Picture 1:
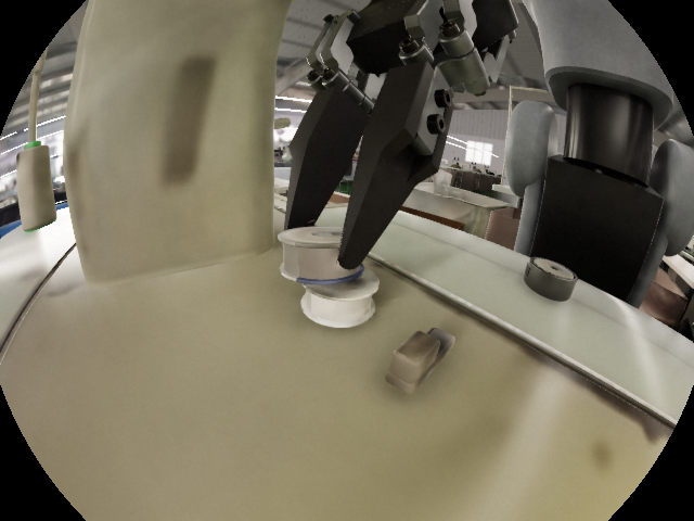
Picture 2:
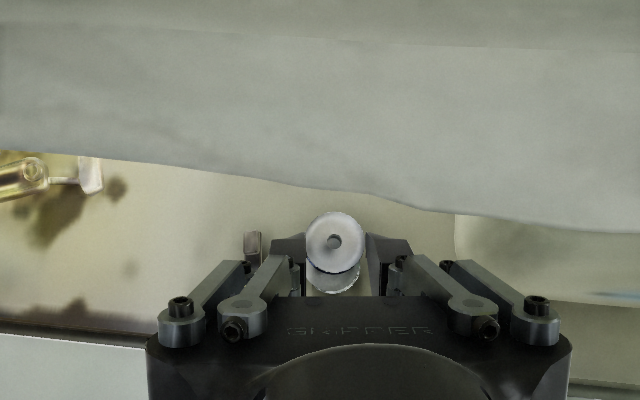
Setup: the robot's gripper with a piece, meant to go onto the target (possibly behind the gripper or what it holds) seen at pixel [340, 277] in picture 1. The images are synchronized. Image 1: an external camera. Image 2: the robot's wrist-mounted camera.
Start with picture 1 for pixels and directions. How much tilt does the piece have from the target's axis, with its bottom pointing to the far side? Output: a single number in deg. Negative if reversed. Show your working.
If it were straight, the piece would be seen about 64° from end-on
It's seen about 70° from end-on
Its top leans 70 - 64 = 6° to the far side, so its bottom points to the near side
So: -6
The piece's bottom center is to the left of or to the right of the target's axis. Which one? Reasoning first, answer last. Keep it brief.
Bottom at (321, 268), target at (340, 277)
Gap along the axis ≈ 4.3 mm
Pushed straight on, it lands at (321, 281)
Its miss has a component of 18.8 px left
Scale that way ≈ 3.15 px/mm
Offset = 18.8 / 3.15 = 6.0 mm
So: left
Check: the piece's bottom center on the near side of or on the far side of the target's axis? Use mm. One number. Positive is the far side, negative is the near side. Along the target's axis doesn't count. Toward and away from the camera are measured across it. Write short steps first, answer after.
Bottom at (321, 268), target at (340, 277)
Gap along the axis ≈ 4.3 mm
Pushed straight on, it lands at (321, 281)
Its miss has a component of 5.1 px to the near side
Scale that way ≈ 1.47 px/mm
Offset = 5.1 / 1.47 = 3.5 mm
So: -3.5
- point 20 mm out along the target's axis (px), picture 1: (345, 216)
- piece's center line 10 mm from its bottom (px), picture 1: (321, 236)
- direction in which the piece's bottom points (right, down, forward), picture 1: [-0.03, 0.95, 0.30]
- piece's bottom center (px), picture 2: (333, 245)
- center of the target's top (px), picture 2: (330, 262)
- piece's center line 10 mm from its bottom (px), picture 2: (334, 241)
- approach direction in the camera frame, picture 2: [0.08, 0.25, 0.96]
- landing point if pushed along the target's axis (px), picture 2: (333, 247)
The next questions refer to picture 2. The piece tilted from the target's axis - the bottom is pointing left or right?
left
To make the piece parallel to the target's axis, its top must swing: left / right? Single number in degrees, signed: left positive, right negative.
6
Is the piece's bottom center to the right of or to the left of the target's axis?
right
